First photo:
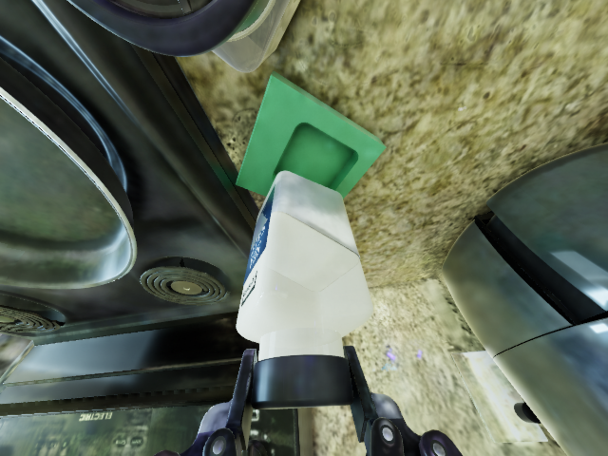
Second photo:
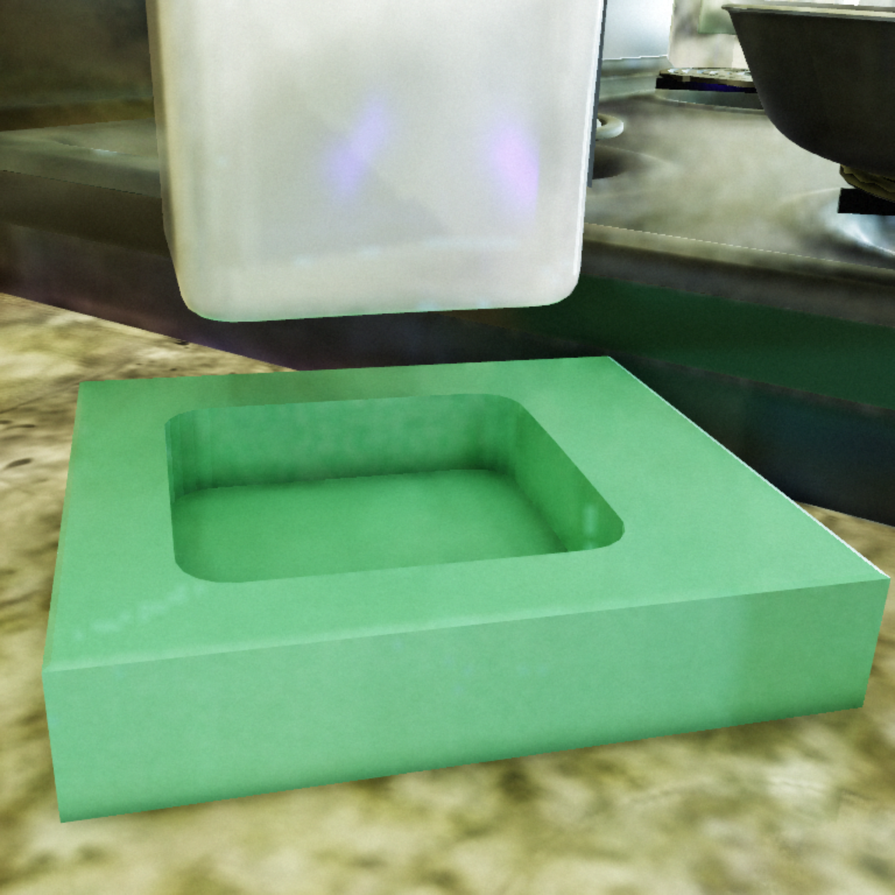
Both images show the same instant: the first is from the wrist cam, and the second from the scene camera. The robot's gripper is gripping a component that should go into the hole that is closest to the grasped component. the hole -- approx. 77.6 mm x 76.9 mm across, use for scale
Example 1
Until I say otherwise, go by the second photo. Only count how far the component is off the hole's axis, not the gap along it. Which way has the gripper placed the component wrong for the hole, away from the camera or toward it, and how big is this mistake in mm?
Away from the camera, 34.5 mm.
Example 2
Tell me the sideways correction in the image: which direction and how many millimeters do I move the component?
Right, 4.3 mm
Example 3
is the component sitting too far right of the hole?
no
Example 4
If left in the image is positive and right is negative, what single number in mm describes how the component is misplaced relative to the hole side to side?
+4.3 mm
